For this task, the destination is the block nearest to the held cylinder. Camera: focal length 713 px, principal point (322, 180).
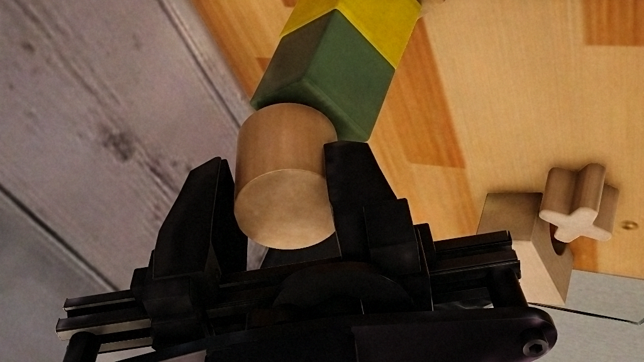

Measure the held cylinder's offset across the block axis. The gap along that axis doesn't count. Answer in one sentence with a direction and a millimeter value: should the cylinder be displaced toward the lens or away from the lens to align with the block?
It should be displaced 1.2 mm toward the lens.
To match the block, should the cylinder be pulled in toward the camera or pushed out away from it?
Pulled in
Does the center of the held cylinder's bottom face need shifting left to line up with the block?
No
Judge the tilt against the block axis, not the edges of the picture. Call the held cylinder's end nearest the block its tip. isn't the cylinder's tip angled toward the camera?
no
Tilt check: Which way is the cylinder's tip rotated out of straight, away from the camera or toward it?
The tip is rotated 24° away from the camera.
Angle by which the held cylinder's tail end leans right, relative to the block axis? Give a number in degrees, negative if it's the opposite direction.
17
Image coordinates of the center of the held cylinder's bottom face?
(287, 143)
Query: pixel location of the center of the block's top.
(306, 123)
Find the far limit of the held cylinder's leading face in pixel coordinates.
(276, 179)
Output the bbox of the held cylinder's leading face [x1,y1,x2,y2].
[237, 102, 337, 180]
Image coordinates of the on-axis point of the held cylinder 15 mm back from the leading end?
(288, 177)
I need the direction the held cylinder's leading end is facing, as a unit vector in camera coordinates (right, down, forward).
[-0.06, -0.66, 0.75]
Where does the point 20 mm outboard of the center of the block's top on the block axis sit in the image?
(281, 178)
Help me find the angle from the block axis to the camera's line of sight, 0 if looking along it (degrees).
57
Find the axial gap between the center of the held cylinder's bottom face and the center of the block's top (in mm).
8.0
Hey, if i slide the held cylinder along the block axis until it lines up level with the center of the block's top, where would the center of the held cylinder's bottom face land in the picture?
(297, 121)
